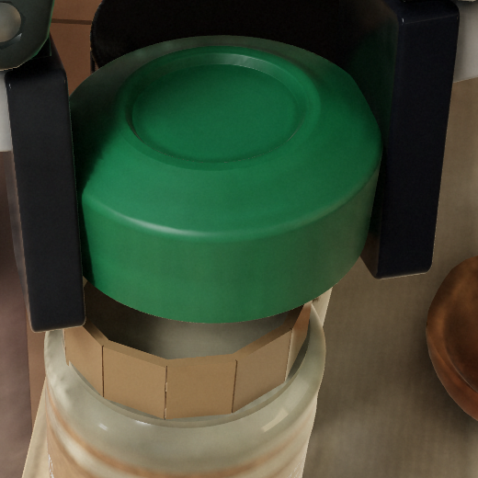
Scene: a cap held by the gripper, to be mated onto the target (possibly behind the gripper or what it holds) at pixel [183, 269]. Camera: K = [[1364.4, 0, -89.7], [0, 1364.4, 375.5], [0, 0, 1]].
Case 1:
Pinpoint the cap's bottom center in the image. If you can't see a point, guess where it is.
(210, 217)
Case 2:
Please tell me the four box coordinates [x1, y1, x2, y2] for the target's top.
[58, 181, 312, 366]
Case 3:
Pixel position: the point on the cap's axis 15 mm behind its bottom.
(214, 128)
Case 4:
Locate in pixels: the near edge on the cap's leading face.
(205, 325)
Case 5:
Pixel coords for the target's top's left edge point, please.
(57, 264)
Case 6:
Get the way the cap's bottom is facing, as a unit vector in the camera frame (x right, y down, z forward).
[0.13, 0.67, 0.73]
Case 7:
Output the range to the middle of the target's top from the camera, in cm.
19.4 cm
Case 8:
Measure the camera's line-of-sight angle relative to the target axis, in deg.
42°
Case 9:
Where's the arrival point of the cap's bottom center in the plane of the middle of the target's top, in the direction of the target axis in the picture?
(208, 257)
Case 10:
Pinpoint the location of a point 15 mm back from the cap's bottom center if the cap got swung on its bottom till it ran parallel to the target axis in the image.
(216, 133)
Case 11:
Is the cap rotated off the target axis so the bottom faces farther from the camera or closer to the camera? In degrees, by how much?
closer, 4°
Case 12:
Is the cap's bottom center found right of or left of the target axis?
right
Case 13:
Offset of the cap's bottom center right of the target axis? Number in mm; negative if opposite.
3.3
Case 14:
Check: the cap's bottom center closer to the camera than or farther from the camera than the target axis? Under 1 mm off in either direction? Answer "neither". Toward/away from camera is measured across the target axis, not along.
farther
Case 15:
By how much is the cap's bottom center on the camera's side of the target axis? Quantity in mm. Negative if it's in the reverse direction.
-2.4
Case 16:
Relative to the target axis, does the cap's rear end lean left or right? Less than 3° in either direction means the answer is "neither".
neither
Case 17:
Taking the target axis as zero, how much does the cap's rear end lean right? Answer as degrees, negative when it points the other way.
-1
